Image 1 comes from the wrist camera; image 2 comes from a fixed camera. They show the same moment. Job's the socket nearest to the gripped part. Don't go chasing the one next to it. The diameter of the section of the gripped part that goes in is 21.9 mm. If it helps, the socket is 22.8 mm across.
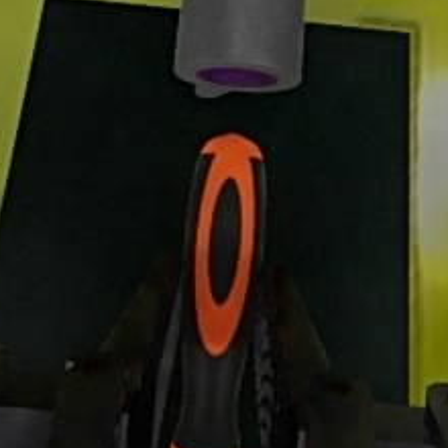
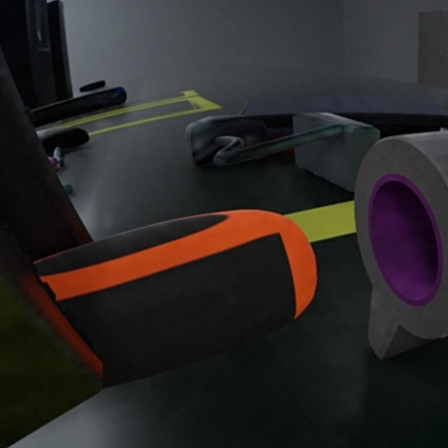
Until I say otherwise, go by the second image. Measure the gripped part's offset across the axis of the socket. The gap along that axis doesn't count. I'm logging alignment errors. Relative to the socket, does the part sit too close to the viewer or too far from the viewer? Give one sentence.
It sits too close to the viewer.
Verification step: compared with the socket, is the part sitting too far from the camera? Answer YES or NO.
NO
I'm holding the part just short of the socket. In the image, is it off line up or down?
up
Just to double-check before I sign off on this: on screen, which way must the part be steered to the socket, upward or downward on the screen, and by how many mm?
Downward, 1.3 mm
